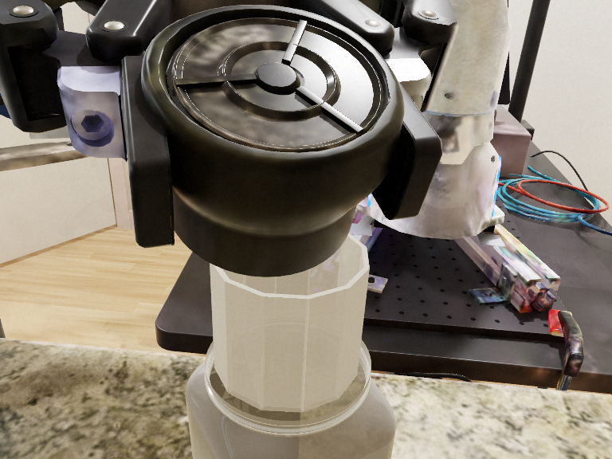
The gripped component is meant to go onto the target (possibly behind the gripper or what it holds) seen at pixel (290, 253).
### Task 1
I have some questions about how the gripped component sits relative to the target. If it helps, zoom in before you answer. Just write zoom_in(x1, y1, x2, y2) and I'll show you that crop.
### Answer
zoom_in(30, 0, 410, 380)
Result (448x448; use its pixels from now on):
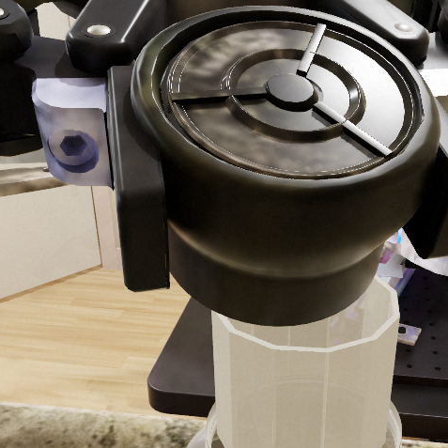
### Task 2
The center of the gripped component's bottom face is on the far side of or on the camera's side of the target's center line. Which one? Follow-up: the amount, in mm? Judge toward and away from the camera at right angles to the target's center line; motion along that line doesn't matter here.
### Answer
far side, 2.9 mm
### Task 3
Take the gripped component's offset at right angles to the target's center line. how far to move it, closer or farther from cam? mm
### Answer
closer, 2.9 mm
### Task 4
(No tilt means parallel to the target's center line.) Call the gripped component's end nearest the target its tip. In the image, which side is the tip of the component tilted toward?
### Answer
Left
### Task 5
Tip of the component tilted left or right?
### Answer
Left
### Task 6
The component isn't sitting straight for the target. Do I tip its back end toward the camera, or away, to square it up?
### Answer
Away
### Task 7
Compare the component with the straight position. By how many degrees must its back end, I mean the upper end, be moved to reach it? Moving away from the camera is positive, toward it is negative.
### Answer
+25°
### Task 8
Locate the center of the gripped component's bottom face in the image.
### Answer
[272, 237]
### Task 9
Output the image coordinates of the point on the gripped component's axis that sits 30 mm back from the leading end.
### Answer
[287, 129]
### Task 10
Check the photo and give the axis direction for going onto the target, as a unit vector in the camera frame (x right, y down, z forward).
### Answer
[-0.04, 0.88, 0.46]
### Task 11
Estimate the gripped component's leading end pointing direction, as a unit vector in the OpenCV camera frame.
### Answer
[-0.15, 0.60, 0.79]
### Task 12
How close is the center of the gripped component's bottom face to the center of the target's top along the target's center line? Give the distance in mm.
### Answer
13.4 mm
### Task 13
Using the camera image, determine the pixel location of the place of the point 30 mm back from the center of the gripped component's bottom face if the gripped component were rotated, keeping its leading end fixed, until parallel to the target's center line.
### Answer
[273, 96]
